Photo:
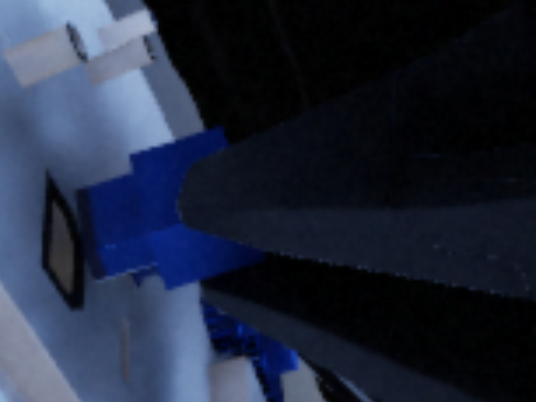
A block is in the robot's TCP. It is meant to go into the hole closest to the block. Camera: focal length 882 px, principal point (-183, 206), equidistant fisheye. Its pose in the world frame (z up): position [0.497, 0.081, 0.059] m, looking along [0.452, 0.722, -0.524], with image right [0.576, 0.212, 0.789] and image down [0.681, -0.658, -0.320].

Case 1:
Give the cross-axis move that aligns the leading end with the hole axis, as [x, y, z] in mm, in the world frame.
[0.3, 0.1, 0.0]
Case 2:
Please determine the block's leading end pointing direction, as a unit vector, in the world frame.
[-0.13, -0.10, -0.99]
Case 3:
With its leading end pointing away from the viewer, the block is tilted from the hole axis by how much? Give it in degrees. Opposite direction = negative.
-9
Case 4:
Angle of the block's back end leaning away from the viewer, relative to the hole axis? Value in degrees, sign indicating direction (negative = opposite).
9
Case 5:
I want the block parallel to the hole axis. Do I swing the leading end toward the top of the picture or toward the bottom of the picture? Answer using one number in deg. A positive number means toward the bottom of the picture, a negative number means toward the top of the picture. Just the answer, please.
2
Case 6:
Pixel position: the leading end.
(86, 239)
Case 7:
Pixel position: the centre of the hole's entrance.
(64, 247)
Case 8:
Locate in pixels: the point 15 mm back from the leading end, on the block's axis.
(174, 212)
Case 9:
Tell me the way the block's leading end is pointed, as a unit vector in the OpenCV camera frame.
[-0.87, 0.29, 0.39]
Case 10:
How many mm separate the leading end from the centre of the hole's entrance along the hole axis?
3.9 mm
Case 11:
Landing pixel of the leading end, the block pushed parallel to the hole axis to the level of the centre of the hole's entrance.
(64, 246)
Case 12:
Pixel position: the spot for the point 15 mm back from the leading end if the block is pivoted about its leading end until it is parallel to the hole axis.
(172, 209)
